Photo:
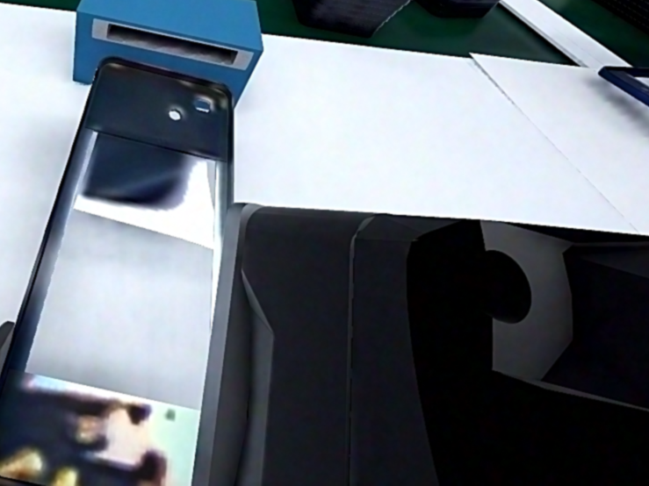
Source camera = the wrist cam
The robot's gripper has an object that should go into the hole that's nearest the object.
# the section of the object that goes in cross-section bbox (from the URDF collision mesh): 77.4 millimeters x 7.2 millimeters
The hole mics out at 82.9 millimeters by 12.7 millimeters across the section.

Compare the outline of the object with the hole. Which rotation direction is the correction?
Counterclockwise
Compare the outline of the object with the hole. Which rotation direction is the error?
Clockwise
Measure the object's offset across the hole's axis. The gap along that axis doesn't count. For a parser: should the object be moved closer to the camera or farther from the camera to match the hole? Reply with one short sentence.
It should be moved farther from the camera.
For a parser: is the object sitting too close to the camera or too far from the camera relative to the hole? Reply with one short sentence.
It is too close to the camera.
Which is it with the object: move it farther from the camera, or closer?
Move it farther from the camera, 3 mm.
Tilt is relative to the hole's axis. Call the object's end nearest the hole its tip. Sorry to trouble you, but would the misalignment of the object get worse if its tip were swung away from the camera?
No
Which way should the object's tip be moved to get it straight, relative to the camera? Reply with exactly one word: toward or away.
away
